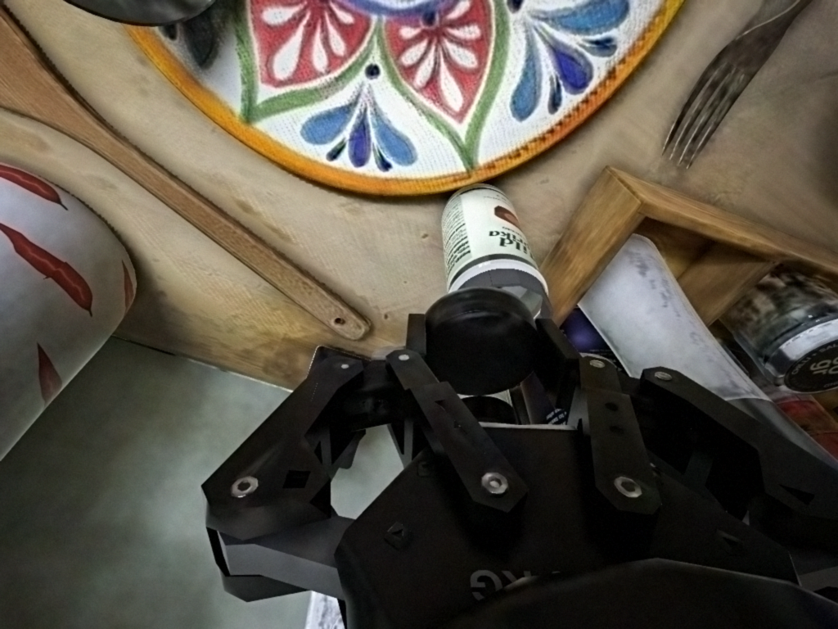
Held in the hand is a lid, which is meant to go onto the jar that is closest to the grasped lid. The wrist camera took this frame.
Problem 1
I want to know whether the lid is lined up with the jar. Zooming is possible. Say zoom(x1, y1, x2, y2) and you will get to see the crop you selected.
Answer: zoom(340, 210, 590, 460)
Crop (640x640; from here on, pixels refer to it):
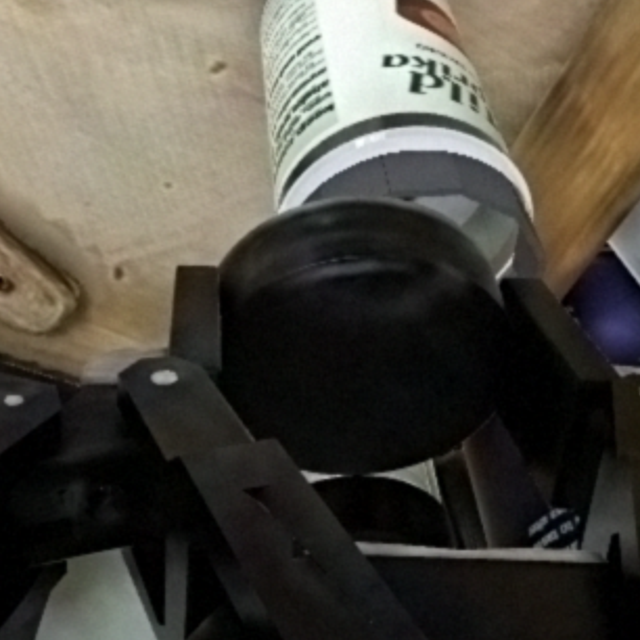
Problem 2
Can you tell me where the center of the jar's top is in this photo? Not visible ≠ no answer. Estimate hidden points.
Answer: (415, 290)
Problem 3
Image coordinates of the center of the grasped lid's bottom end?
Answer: (349, 314)
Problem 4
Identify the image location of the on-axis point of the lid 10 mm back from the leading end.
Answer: (355, 353)
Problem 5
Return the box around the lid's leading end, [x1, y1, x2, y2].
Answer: [204, 194, 497, 413]
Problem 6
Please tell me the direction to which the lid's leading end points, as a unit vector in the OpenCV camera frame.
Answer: [0.01, -0.62, 0.78]
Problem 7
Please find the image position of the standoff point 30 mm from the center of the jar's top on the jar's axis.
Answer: (448, 422)
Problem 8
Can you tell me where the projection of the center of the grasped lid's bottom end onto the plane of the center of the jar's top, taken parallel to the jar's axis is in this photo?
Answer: (347, 304)
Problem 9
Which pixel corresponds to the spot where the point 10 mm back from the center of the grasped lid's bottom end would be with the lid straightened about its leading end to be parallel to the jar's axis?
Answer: (356, 354)
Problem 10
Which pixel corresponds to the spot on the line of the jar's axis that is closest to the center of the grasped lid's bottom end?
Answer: (417, 300)
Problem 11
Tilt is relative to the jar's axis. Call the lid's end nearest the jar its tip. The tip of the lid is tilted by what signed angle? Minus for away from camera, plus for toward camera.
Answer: -2°
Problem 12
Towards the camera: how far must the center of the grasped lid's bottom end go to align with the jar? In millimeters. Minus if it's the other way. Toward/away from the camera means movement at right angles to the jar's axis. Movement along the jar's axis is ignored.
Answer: +0.2
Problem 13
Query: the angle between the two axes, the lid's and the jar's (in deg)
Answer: 2
